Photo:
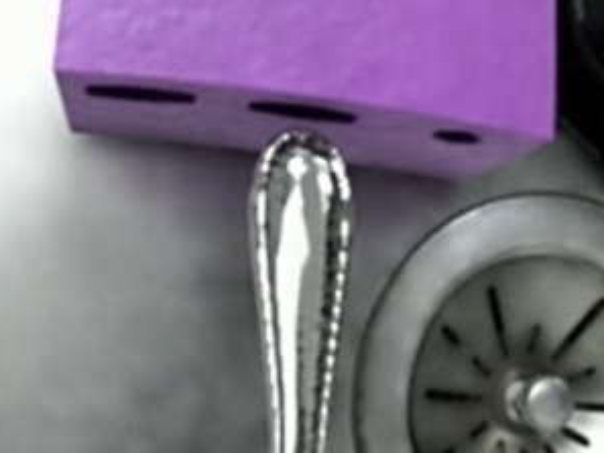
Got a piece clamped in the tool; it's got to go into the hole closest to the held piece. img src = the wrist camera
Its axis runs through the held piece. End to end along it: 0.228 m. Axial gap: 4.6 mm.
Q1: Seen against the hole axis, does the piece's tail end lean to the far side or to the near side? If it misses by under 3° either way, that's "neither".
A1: near side
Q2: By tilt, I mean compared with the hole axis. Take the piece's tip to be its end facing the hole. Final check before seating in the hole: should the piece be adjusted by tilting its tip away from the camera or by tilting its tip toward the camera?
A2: It should be adjusted by tilting its tip 10° toward the camera.
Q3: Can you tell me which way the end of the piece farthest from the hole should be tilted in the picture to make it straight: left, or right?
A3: Left
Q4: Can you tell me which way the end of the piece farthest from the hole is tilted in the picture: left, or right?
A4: Right
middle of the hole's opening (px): [303, 112]
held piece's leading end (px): [300, 133]
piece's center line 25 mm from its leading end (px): [301, 247]
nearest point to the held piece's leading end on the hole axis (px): [302, 133]
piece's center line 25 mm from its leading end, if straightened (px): [291, 251]
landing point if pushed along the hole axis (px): [302, 111]
